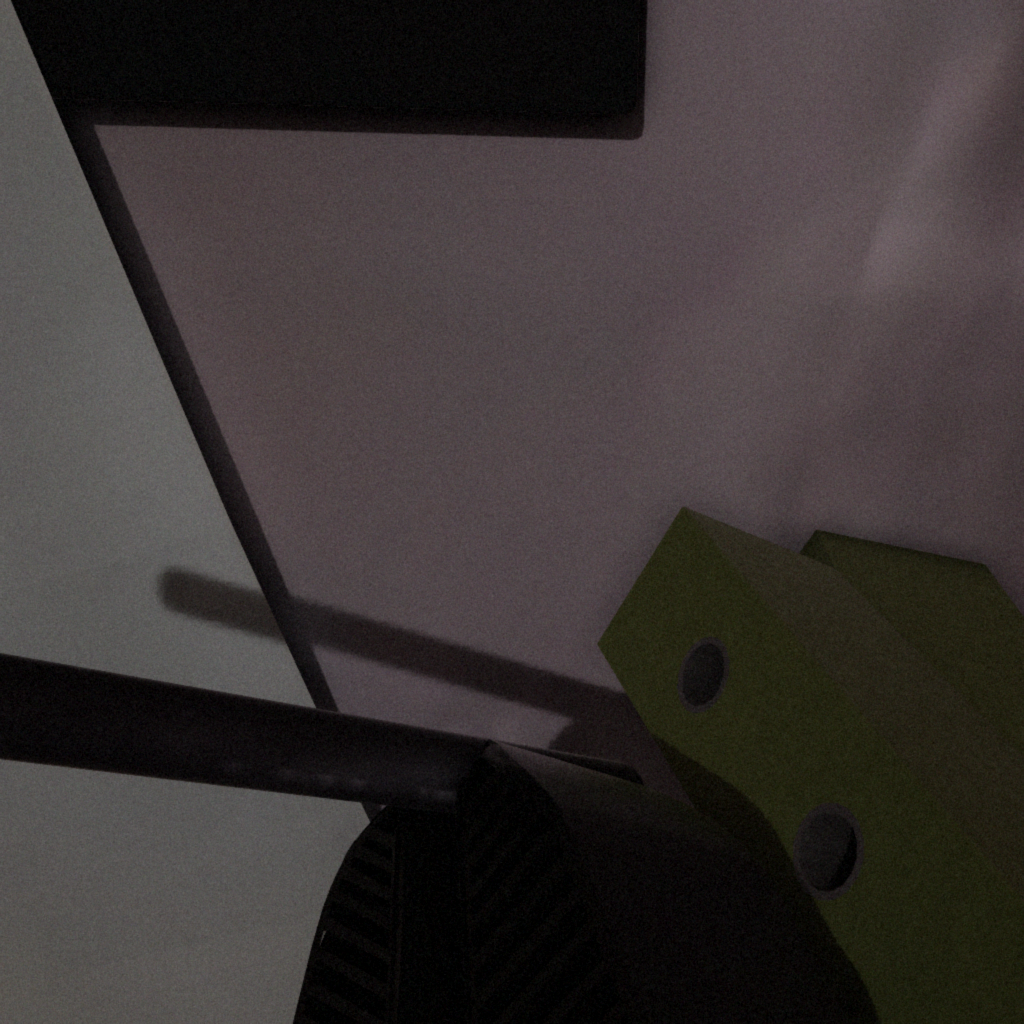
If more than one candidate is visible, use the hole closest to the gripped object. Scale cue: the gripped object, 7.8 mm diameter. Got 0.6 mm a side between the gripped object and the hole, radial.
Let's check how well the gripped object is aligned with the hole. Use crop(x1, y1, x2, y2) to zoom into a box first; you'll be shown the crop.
crop(510, 584, 950, 1024)
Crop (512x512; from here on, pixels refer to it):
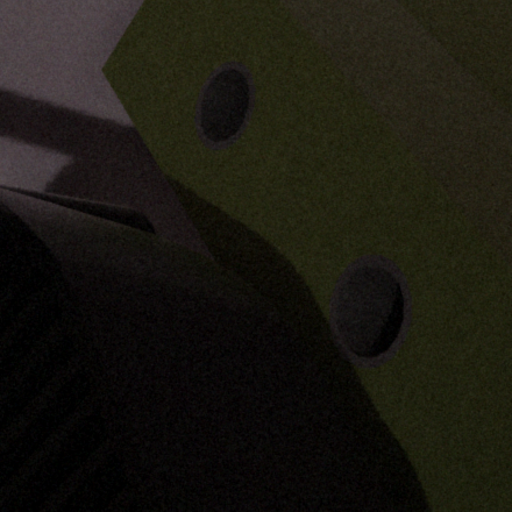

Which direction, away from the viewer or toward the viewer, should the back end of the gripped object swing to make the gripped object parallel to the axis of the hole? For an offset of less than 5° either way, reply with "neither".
Away

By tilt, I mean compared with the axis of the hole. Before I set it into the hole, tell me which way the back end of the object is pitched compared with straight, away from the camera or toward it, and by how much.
Toward the camera by 11.2°

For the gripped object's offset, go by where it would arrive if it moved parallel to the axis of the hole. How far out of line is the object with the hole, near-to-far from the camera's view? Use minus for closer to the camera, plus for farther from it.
+8.5 mm

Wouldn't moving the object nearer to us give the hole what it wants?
Yes

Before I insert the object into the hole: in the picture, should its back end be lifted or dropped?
Lifted

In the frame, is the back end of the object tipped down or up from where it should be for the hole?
down

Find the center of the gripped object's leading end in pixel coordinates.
[133, 249]

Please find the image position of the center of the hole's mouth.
[369, 310]

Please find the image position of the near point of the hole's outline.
[403, 319]

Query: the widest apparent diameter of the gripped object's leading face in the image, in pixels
83 px

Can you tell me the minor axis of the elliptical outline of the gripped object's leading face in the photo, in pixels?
58 px

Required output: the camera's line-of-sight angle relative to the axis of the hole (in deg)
44.9°

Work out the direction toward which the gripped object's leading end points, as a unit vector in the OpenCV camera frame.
[0.74, 0.25, 0.62]

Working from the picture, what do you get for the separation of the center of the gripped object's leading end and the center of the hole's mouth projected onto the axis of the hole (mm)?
24.0 mm

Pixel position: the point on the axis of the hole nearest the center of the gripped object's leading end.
[184, 263]

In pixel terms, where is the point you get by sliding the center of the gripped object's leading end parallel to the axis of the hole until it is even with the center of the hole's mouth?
[311, 295]

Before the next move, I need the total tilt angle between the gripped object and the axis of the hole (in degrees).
11.9°
